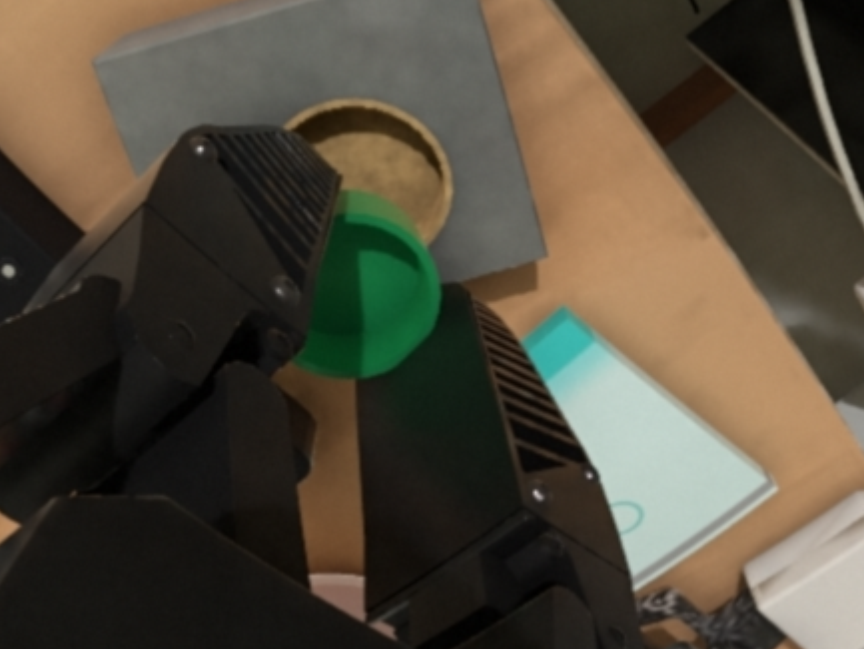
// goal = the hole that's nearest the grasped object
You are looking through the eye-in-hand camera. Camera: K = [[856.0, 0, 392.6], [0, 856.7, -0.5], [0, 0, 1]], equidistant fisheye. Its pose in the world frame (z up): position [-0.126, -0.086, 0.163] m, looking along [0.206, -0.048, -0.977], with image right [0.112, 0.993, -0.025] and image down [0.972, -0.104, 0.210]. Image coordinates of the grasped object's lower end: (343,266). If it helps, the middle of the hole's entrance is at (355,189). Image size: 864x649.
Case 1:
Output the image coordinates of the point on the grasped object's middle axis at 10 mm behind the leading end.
(346,287)
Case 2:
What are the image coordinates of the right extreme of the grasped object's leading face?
(425,275)
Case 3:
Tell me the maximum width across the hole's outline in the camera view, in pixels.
177
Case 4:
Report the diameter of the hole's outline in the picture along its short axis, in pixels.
158
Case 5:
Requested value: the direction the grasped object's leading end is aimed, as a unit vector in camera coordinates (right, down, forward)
[-0.11, -0.07, 0.99]
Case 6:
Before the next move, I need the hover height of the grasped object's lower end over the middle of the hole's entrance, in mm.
7.5
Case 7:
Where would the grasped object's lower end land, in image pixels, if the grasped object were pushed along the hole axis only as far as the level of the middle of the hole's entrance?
(346,247)
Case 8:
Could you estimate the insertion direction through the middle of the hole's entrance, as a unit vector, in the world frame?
[0.00, 0.00, -1.00]
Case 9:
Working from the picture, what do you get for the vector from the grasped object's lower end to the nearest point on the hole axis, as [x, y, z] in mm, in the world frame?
[-11.8, 3.3, 0.0]
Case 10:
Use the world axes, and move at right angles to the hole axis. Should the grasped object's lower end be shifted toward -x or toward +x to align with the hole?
-x
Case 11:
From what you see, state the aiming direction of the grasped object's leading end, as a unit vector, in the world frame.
[0.13, -0.15, -0.98]
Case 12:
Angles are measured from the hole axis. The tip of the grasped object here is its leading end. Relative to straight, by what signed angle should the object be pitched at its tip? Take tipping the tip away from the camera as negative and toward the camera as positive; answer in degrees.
+9°
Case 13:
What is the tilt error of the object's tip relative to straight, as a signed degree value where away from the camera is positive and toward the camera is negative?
+9°
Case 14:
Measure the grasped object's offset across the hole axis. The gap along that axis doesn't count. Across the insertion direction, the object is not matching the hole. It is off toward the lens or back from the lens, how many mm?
Back from the lens, 12.2 mm.
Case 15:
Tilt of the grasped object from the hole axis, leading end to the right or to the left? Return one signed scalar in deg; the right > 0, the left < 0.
-7
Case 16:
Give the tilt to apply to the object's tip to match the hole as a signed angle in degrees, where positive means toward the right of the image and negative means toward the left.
+7°
